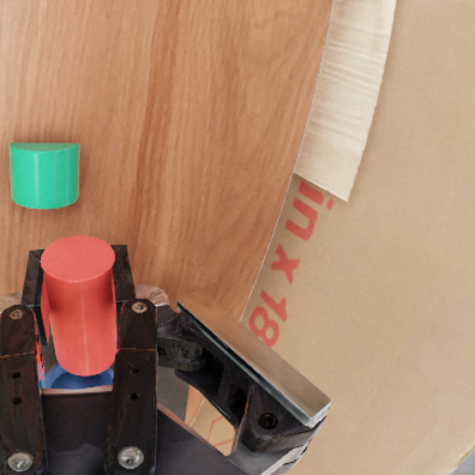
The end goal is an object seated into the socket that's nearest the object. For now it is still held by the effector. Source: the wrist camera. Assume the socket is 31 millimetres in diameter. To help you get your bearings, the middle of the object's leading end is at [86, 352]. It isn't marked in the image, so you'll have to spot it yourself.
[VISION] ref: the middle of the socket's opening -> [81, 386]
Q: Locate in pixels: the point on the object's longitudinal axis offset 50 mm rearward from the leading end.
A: [79, 276]
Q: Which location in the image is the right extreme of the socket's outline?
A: [114, 388]
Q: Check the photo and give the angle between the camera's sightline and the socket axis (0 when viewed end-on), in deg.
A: 28°
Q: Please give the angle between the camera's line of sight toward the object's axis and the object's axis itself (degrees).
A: 39°
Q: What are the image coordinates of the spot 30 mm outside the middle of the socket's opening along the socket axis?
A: [84, 353]
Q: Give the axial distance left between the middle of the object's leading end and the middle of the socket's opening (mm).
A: 2.5 mm
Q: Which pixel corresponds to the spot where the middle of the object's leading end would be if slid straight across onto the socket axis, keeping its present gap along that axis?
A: [81, 383]
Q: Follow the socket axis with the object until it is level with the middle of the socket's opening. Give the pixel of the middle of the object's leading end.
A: [86, 355]
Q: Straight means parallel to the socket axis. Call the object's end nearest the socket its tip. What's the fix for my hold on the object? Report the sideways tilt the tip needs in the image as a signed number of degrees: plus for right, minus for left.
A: -6°
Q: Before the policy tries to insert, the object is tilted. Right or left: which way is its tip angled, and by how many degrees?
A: Right, 6 degrees
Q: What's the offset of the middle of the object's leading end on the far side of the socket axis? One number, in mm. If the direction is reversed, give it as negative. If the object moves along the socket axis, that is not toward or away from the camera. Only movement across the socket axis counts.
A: 18.0
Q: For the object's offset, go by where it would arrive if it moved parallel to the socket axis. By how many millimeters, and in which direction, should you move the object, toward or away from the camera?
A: 18.0 mm toward the camera
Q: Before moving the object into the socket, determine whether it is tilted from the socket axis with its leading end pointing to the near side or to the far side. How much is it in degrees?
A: Near side, 6°
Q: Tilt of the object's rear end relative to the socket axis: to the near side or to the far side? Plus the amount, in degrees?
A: Far side, 6°
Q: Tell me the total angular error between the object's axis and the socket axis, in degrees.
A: 9°
